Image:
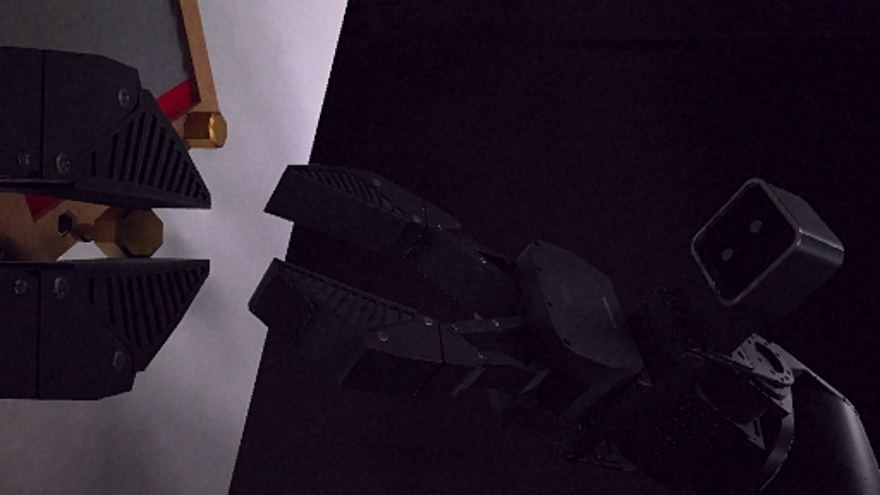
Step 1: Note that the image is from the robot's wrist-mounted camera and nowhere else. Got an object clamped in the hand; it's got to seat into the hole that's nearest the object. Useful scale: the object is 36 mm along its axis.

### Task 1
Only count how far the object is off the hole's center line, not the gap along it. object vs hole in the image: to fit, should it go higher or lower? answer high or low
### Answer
high
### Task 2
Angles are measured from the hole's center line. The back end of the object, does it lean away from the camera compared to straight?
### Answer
No
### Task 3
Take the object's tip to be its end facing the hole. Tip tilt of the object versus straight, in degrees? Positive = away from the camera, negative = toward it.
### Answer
+26.0°
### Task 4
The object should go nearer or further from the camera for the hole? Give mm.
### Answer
Further, 2.8 mm.
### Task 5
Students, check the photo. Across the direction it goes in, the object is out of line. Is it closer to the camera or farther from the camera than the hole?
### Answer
Closer
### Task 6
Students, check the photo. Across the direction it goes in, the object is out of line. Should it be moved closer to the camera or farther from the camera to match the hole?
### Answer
Farther
